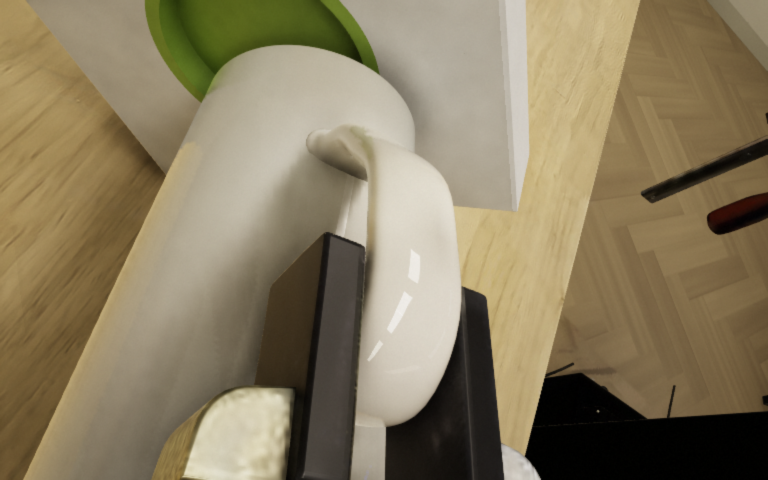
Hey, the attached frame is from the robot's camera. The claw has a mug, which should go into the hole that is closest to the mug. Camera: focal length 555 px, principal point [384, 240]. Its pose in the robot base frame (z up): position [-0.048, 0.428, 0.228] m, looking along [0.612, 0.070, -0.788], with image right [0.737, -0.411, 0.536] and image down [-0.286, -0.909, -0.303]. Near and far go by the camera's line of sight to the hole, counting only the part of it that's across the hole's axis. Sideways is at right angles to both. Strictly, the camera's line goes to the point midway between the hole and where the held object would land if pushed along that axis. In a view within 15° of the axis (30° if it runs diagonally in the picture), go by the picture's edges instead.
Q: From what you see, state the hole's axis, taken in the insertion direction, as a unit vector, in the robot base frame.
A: [0.75, 0.66, 0.00]
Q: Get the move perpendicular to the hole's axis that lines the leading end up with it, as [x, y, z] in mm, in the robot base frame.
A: [-15.4, 17.6, 0.4]
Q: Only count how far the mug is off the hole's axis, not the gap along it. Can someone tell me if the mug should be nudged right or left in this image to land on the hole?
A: It should be nudged left.
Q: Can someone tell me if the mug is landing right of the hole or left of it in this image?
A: It's landing right of it.
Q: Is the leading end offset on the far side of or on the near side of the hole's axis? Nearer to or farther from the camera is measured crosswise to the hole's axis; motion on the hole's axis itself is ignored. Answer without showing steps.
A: Far side
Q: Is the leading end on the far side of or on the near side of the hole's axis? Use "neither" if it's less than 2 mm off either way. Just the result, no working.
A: Far side
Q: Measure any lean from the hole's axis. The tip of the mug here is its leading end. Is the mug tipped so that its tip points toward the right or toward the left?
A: Its tip points toward the left.
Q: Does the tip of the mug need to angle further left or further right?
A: Further right
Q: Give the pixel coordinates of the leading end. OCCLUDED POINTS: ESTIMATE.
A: [313, 122]
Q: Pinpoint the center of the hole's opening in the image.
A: [263, 62]
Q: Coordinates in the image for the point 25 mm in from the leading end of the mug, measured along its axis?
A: [299, 183]
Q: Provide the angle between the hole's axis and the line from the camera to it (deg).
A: 49°
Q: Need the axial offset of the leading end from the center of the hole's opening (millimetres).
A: 8.4 mm
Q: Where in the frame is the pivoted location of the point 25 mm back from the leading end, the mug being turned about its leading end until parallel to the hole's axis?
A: [285, 179]
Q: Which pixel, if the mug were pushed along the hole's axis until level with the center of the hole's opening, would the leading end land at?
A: [322, 105]
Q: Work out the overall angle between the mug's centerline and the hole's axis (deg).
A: 10°
